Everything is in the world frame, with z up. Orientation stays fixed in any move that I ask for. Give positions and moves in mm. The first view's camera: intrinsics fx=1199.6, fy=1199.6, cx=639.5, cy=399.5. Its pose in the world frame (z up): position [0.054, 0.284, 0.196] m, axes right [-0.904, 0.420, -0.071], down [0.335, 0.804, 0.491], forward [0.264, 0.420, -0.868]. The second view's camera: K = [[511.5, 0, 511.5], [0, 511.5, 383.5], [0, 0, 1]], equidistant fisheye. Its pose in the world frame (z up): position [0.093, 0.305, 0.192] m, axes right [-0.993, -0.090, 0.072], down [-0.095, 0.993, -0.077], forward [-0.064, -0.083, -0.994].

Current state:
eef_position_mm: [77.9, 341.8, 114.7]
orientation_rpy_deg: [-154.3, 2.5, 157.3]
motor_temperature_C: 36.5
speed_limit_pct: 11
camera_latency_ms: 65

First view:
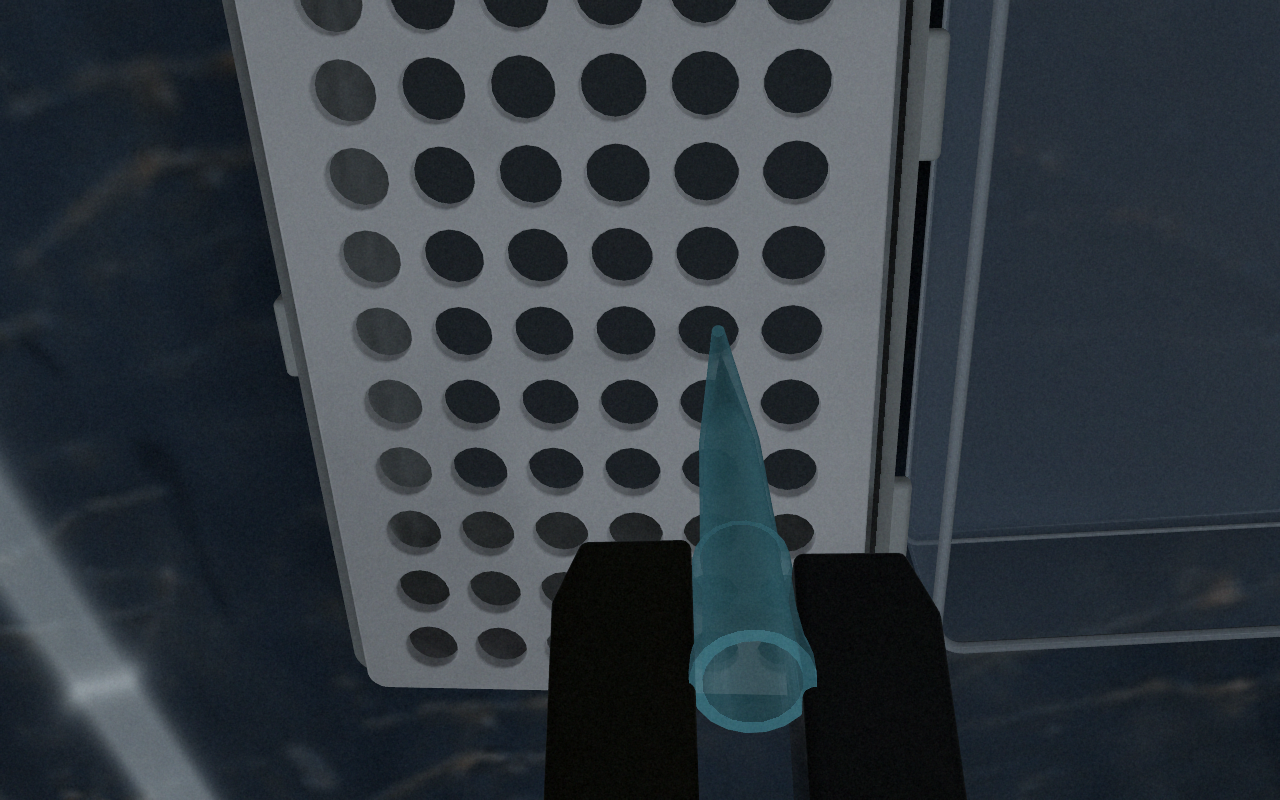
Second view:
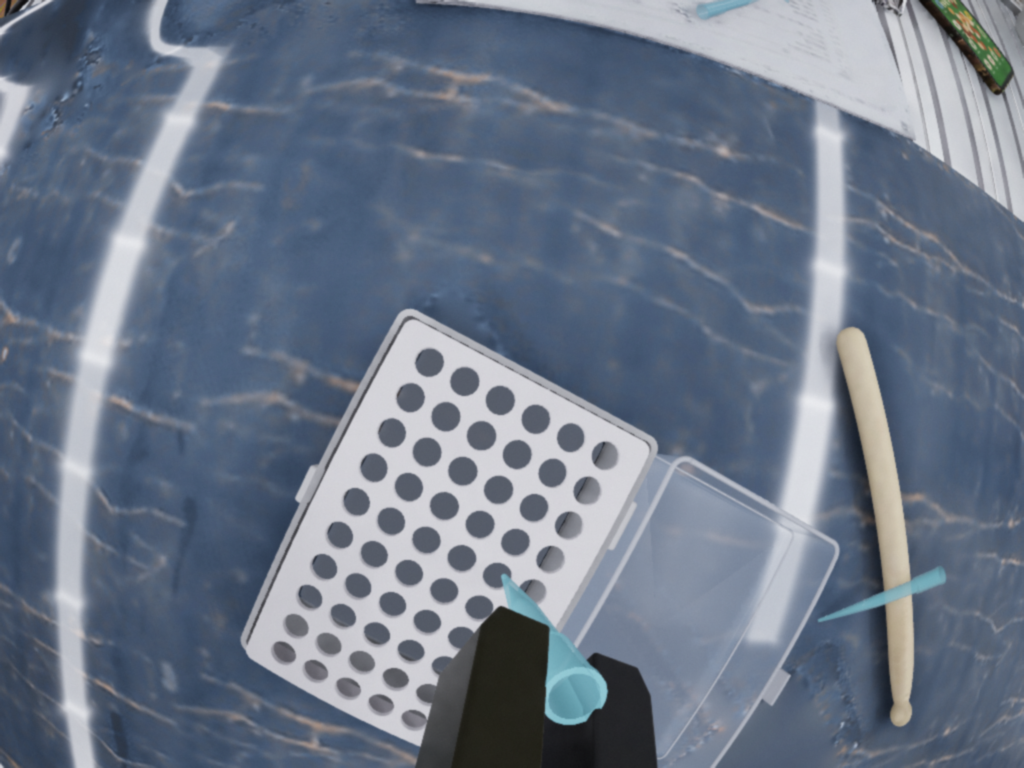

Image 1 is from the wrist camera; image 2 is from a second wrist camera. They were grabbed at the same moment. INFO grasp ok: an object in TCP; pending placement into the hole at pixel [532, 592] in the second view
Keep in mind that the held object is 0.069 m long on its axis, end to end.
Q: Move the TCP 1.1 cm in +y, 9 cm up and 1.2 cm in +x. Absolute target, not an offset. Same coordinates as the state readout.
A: [89.9, 352.8, 204.7]
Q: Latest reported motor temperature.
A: 36.5 C
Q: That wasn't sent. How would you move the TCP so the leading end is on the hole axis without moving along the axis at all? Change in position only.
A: [-8.1, 4.7, 0.0]
